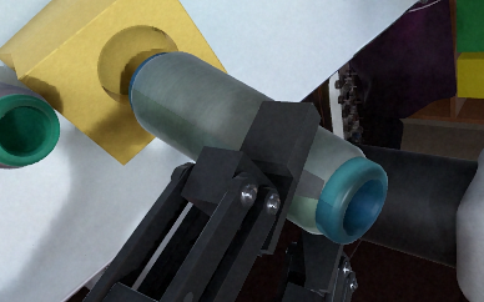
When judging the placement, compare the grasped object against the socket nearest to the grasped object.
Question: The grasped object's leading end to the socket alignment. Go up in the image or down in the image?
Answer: Up
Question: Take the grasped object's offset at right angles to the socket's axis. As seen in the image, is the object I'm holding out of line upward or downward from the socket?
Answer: downward
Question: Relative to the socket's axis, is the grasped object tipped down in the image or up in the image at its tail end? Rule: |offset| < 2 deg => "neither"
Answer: Up
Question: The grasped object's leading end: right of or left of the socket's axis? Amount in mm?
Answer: Right, 2 mm
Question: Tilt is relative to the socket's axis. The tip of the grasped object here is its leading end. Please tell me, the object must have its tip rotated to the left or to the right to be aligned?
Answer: To the right.
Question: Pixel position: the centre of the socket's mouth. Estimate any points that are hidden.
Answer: [141, 67]
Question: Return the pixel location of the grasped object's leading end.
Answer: [165, 90]
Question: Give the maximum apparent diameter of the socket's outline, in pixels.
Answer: 85 px
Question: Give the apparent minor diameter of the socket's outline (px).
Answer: 79 px
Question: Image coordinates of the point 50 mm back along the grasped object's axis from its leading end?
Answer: [230, 128]
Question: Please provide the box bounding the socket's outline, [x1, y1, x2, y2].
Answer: [97, 25, 180, 106]
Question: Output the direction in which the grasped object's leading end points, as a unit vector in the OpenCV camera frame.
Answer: [-0.62, -0.34, 0.70]
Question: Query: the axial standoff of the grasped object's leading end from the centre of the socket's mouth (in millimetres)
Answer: 25 mm
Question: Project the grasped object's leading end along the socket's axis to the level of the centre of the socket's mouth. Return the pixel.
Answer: [146, 72]
